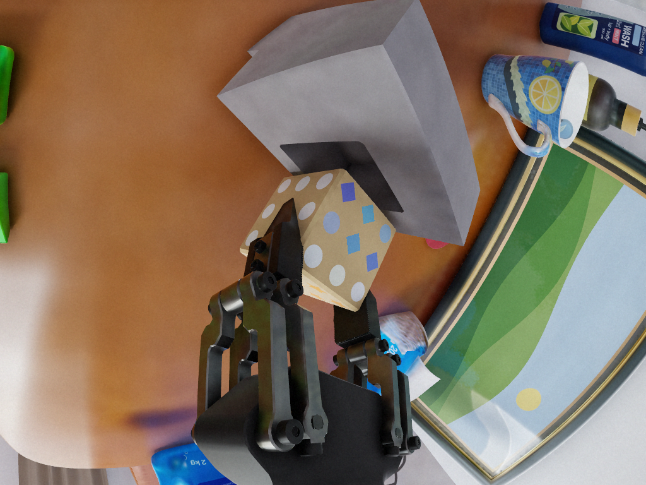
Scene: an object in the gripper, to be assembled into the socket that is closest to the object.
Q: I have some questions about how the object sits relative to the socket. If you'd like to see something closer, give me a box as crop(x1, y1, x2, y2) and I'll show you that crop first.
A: crop(240, 70, 450, 280)
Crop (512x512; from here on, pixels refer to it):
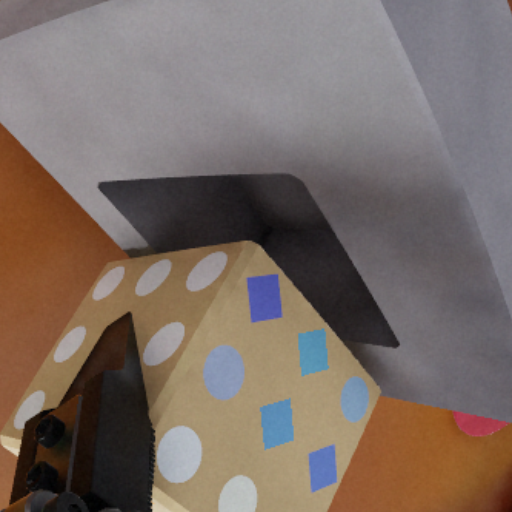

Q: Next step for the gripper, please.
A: Swing the object's rear end 3° further from the camera, pivoting on its leading end. Turn it 10° clockwise, as seen from its rear end. Shift the object 5 mm to the left and 21 mm nearer to the camera. Then guide it straight in.
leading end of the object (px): (244,320)
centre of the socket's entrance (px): (249,263)
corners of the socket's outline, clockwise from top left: (92,182), (297,173), (403,349), (218,321)
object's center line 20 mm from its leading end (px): (205,389)
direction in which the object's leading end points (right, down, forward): [0.45, -0.84, 0.30]
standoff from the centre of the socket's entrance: 3 mm
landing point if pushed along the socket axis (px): (249,309)
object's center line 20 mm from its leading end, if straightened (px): (206,391)
